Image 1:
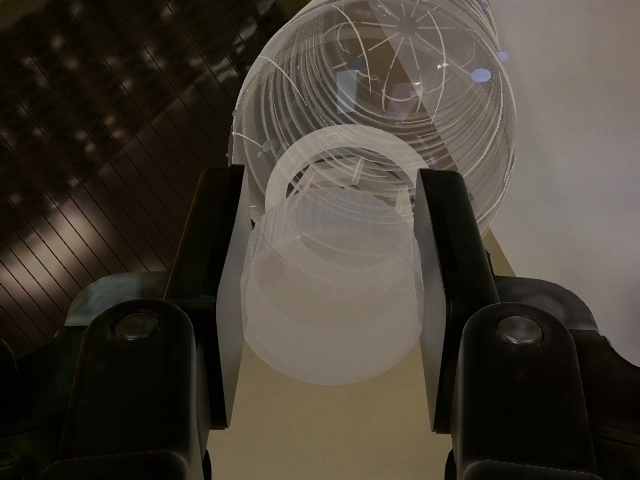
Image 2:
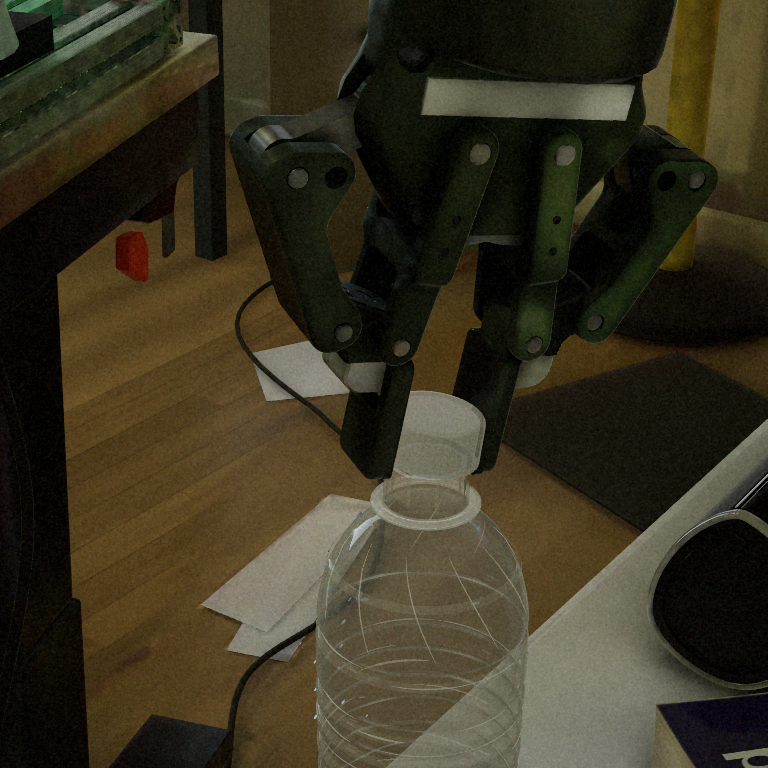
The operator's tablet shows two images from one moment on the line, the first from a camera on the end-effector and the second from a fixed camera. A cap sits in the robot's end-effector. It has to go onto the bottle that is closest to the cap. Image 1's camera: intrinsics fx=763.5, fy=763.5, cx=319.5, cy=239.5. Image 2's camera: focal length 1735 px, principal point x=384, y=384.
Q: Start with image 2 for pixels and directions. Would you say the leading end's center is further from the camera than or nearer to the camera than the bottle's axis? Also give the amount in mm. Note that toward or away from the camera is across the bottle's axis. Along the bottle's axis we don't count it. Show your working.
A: Image 2: leading end at x=428, y=454, bottle at x=427, y=460
Image 1: leading end at x=332, y=266, bottle at x=342, y=242
Let g be the gap along the axis, d the offset away from image 2's camera, and s the offset to the right in image 2
s ≈ 0.3 mm
In image 2 it looks 1.9 mm out along the axis: 0.89 g + 0.46 d = 1.9
In image 1 it looks 4.3 mm out along the axis: 0.46 g - 0.86 d + 0.2 s = 4.3
Solving: g = 3.7 mm, d = -3.0 mm
=> 3.0 mm nearer
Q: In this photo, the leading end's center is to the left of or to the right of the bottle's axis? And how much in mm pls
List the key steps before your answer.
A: Leading end at x=428, y=454, bottle at x=427, y=460
Gap along the axis ≈ 3.7 mm
Pushed straight on, it lands at x=428, y=465
Its miss has a component of 1.1 px to the right
Scale that way ≈ 3.52 px/mm
Offset = 1.1 / 3.52 = 0.3 mm
=> 0.3 mm right
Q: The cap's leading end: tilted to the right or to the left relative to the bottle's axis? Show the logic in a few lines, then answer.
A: Leading end at x=428, y=454
10 mm back along its center line: x=434, y=423
If it were straight, that would be at x=429, y=422
The difference has a component of 4.9 px to the right
At about 3.57 px/mm, that's 4.9 / 3.57 = 1.4 mm
Its rear end leans asin(1.4 / 10) = 8° that way, so its leading end points to the left
=> left
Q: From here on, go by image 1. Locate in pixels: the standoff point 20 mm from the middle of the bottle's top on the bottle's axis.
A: x=323, y=303
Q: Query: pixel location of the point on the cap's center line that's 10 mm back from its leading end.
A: x=330, y=301
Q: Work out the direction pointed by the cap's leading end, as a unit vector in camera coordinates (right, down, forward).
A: [0.04, -0.49, 0.87]
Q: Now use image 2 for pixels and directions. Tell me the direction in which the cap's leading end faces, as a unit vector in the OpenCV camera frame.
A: [-0.15, 0.89, 0.42]
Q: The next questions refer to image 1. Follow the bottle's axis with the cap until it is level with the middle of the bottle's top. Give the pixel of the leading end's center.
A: x=335, y=256
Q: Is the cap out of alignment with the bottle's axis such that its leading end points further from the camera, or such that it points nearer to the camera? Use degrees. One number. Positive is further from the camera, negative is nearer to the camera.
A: -1
